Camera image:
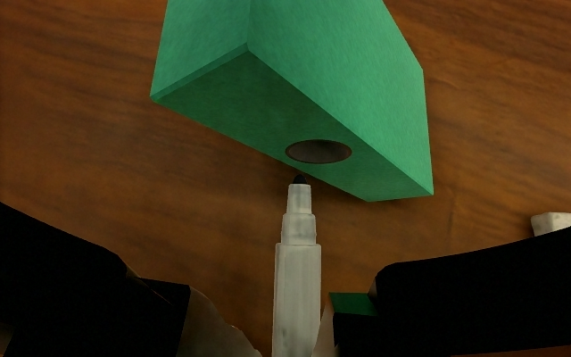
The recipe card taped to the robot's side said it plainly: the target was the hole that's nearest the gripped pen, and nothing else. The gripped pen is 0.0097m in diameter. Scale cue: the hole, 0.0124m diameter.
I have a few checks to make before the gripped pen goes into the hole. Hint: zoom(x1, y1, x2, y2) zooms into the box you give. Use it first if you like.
zoom(220, 57, 520, 357)
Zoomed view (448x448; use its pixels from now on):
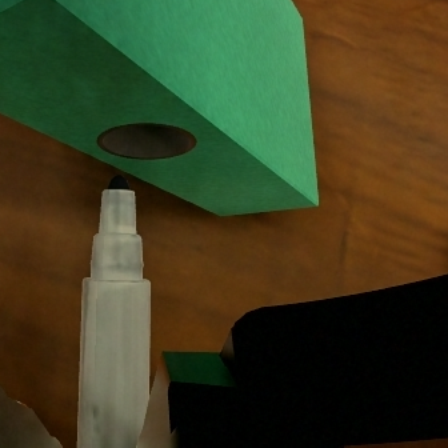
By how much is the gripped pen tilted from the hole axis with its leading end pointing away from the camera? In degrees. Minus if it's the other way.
-8
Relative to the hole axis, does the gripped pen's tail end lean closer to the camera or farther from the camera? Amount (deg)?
Farther, 8°
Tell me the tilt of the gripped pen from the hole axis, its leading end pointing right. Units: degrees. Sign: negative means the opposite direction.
0
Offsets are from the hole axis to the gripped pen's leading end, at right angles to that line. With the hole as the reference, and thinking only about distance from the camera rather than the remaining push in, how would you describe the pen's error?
Further from the camera than the target
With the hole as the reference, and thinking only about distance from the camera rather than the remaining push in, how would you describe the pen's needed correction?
Closer to the camera
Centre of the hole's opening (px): (146, 143)
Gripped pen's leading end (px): (118, 175)
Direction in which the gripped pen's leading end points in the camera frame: [0.03, -0.99, 0.15]
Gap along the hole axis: 0.004 m
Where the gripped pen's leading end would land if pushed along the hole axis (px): (119, 150)
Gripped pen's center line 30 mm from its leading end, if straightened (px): (110, 396)
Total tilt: 8°
